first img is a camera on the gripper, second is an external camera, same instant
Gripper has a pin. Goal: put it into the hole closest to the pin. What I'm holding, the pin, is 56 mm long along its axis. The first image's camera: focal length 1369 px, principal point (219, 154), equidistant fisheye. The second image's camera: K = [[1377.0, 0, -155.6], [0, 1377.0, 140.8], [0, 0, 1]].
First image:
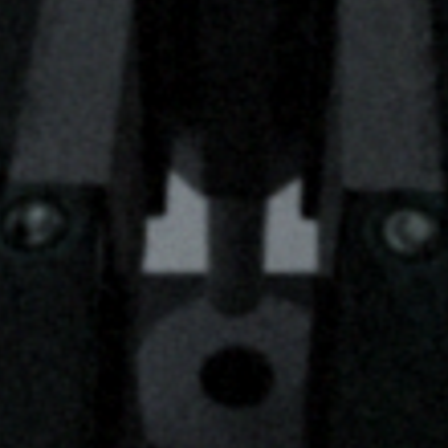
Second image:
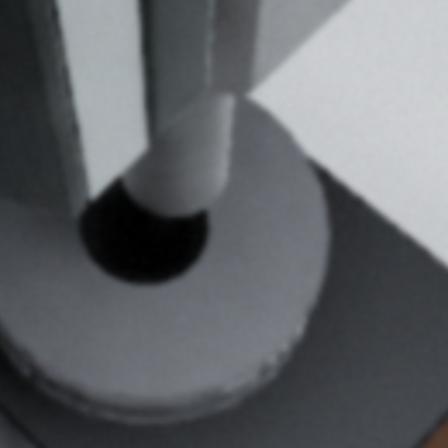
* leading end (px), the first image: (234, 298)
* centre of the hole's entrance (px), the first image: (236, 376)
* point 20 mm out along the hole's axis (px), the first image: (234, 272)
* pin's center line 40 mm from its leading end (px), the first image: (240, 33)
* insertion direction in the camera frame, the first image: [0.02, 0.66, 0.75]
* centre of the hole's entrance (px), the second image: (143, 224)
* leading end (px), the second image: (174, 174)
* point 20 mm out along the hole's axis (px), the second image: (148, 102)
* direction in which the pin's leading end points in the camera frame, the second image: [0.22, 0.39, 0.90]
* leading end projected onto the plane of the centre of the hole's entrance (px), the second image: (168, 242)
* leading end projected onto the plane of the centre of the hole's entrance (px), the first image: (235, 361)

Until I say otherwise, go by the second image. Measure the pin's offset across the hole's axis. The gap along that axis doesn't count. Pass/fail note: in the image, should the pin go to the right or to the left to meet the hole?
To the left

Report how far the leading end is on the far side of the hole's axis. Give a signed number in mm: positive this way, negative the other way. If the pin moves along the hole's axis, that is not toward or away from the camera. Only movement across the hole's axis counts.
-1

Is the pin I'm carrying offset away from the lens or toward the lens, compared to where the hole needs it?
It's offset toward the lens.
